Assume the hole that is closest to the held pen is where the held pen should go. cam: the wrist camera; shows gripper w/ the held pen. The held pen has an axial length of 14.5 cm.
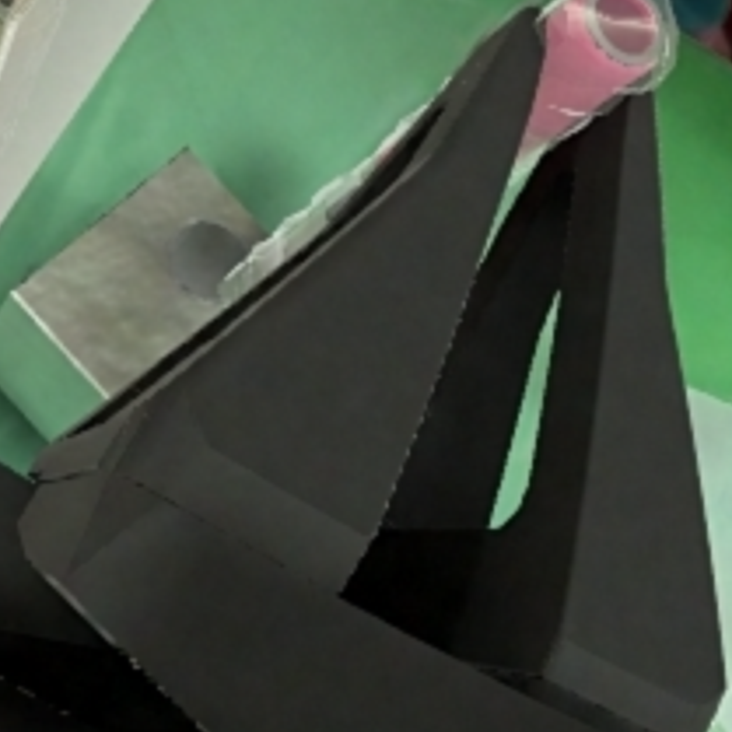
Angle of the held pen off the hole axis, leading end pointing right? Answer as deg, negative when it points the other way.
3
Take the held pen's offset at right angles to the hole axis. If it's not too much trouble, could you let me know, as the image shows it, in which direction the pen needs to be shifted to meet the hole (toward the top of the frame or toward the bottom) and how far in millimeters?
Toward the top of the frame, 7.8 mm
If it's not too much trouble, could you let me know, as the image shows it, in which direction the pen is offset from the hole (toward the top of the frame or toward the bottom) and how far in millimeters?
Toward the bottom of the frame, 7.8 mm
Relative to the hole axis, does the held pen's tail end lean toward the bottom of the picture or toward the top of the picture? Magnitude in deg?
4° down
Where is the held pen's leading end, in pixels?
[254, 297]
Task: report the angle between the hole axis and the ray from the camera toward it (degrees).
26
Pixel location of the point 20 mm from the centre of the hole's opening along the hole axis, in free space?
[241, 228]
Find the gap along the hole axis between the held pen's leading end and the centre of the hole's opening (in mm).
0.8
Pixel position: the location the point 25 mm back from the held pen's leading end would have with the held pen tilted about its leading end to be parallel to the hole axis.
[299, 260]
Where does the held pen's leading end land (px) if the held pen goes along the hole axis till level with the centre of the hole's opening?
[253, 298]
